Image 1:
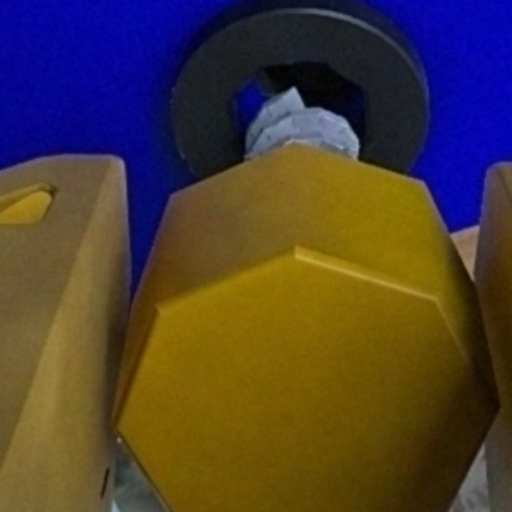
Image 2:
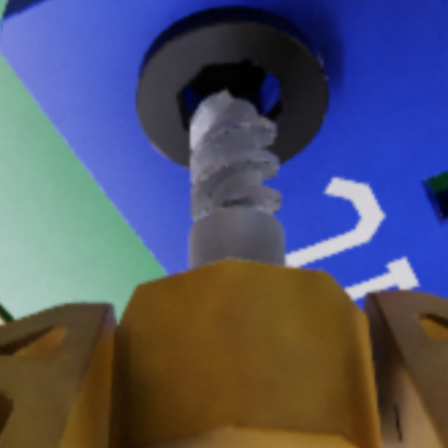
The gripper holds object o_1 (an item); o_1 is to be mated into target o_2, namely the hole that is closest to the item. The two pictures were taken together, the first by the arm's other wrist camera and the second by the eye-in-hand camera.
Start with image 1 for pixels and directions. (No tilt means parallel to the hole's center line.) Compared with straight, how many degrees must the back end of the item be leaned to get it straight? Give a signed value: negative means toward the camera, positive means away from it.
+11°
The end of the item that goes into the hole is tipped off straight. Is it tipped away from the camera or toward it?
away
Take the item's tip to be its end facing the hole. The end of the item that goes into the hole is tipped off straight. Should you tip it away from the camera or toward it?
toward
